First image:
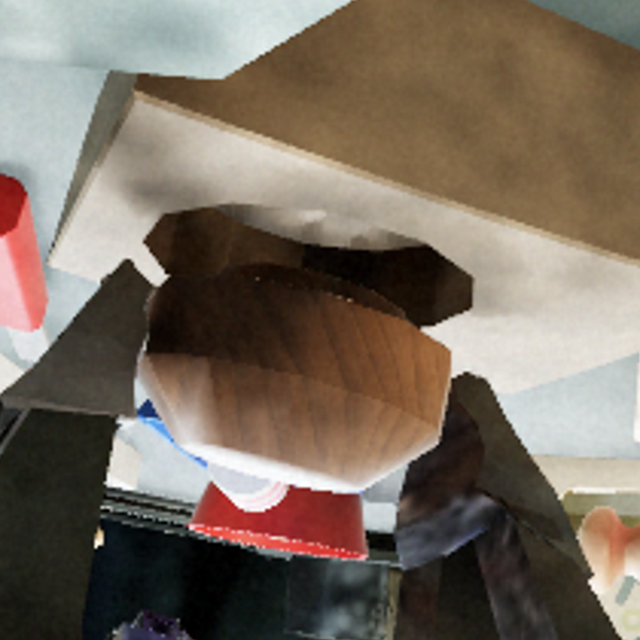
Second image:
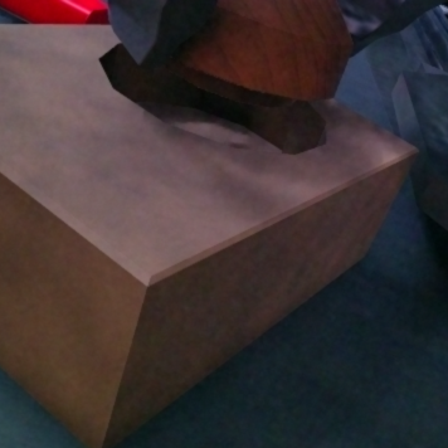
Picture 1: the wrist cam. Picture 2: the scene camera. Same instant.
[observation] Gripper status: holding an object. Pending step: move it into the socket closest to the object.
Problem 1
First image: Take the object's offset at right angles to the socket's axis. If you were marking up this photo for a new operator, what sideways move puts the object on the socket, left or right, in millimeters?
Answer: Left, 0.8 mm
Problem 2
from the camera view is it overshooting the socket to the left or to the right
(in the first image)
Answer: to the right
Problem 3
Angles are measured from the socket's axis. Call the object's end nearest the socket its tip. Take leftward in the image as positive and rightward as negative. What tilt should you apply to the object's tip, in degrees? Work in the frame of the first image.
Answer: 4°
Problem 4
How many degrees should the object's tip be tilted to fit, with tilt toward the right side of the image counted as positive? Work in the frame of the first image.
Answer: -4°
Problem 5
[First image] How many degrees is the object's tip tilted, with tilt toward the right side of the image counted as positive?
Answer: 4°
